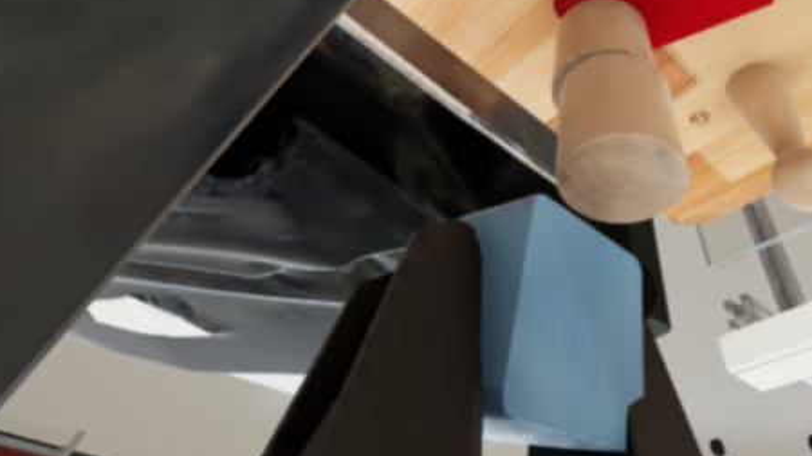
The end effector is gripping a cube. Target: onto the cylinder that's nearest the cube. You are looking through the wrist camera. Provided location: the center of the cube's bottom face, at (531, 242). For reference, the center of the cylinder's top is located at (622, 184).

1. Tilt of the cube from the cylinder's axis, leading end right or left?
Right
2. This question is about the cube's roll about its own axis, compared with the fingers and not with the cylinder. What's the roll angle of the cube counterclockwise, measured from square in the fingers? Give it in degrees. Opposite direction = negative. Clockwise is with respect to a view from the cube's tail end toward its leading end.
-10
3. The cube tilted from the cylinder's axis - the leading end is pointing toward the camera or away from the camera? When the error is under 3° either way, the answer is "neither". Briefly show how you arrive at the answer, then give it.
If it were straight, the cube would be seen about 56° from end-on
It's seen about 68° from end-on
Its tail end leans 68 - 56 = 12° away from the camera, so its leading end points toward the camera
Final answer: Toward
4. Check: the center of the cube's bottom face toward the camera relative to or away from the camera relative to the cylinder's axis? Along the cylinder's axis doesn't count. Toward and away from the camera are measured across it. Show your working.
Leading end at (531, 242), cylinder at (622, 184)
Gap along the axis ≈ 15.6 mm
Pushed straight on, it lands at (536, 178)
Its miss has a component of 5.6 px toward the camera
Scale that way ≈ 3.15 px/mm
Offset = 5.6 / 3.15 = 1.8 mm
Final answer: Toward
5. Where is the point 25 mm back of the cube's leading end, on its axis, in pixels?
(506, 402)
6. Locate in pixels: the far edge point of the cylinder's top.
(619, 226)
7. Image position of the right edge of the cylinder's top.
(690, 185)
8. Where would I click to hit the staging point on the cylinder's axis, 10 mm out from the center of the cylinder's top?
(626, 224)
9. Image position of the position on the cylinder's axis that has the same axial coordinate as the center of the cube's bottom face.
(629, 249)
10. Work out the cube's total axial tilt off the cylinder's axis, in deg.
13°
